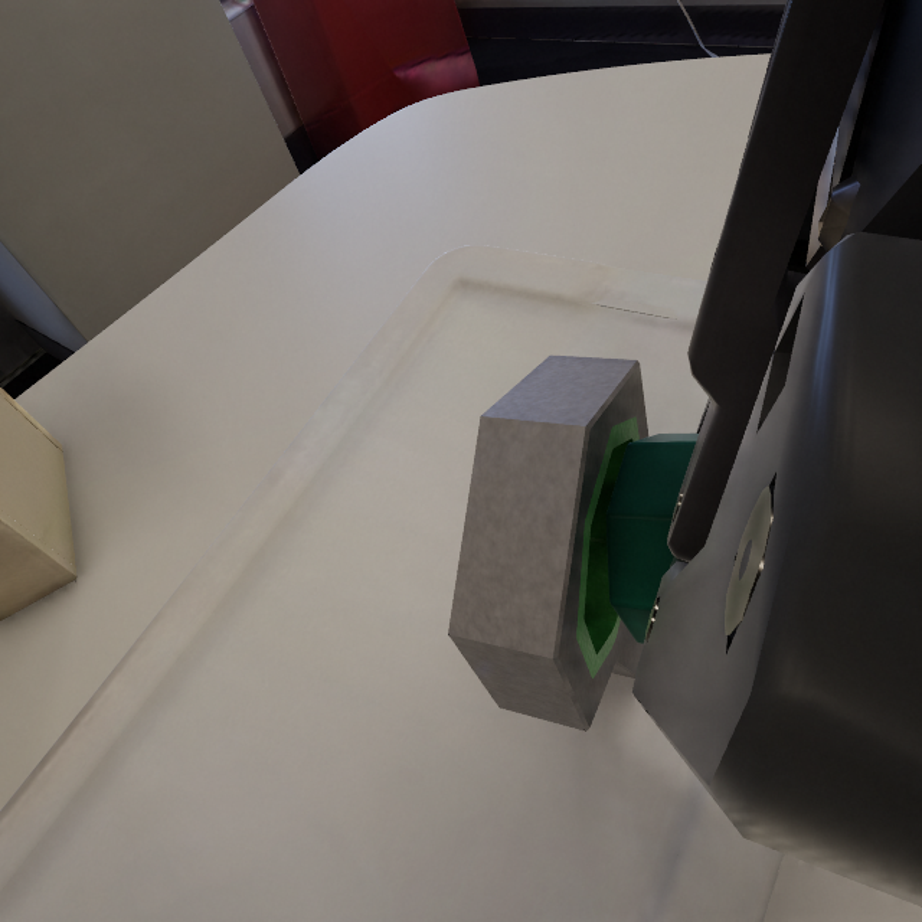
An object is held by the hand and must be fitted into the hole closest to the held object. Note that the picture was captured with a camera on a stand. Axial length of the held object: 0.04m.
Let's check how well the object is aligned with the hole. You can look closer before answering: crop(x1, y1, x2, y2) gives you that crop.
crop(400, 260, 860, 720)
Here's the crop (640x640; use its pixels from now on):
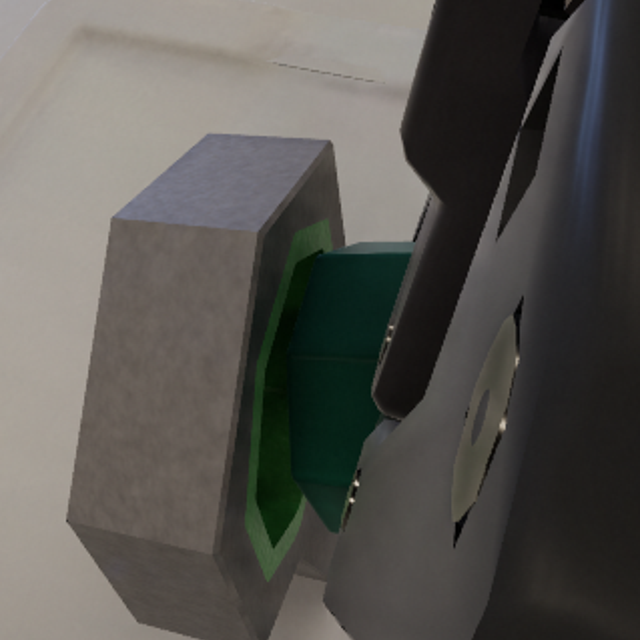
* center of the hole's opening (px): (298,394)
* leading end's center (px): (339,382)
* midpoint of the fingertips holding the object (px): (465,398)
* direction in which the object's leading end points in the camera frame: [-0.83, -0.01, 0.56]
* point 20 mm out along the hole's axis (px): (452,419)
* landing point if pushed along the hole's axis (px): (304,377)
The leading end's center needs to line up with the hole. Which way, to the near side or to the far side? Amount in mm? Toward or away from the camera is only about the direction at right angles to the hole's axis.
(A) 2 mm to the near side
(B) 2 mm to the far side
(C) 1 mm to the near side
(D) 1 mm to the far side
A
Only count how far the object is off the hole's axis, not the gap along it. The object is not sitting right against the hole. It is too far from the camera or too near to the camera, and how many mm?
Too far from the camera, by 2 mm.
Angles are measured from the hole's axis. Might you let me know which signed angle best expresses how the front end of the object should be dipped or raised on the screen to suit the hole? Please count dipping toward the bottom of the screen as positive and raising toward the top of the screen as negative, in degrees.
-5°
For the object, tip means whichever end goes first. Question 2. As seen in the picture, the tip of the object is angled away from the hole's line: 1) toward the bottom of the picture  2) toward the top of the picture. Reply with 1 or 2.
1
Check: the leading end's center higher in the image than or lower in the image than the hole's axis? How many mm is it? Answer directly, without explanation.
3 mm higher
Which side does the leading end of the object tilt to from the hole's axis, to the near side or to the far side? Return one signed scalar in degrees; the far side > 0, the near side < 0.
11
